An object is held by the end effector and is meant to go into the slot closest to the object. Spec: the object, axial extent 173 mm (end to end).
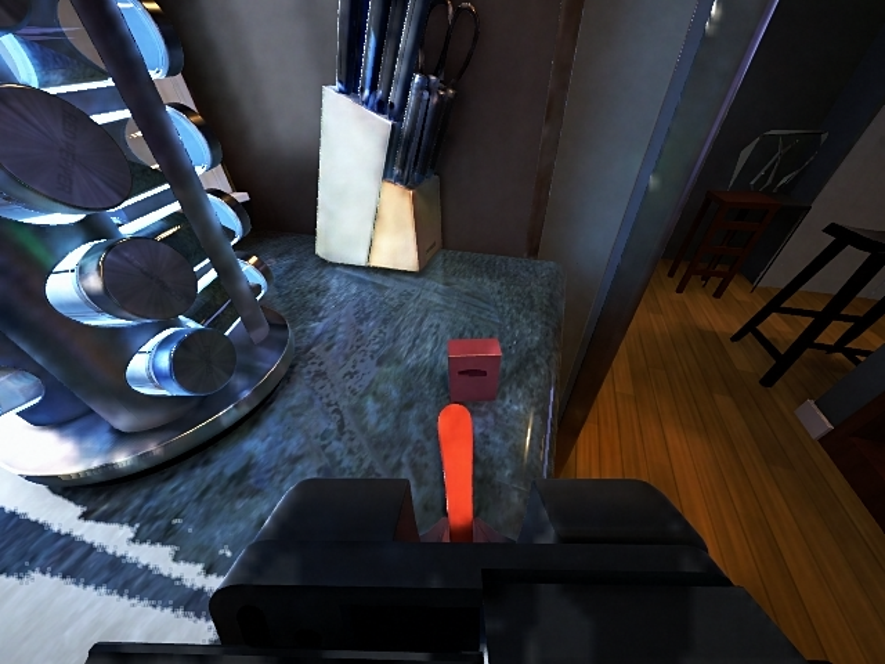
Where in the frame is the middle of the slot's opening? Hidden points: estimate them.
(471, 373)
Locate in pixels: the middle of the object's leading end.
(454, 405)
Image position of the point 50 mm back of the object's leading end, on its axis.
(459, 479)
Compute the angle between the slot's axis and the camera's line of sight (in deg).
46 deg
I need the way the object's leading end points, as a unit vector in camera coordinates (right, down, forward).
[-0.02, -0.62, 0.79]
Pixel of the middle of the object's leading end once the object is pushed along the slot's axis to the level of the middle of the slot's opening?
(452, 377)
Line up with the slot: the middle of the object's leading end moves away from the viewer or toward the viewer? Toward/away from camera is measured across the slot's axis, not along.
toward
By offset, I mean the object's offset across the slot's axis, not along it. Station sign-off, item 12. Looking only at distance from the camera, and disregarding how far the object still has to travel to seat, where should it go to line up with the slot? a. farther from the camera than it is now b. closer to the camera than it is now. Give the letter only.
b
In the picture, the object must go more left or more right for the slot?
More right
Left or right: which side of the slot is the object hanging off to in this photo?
left
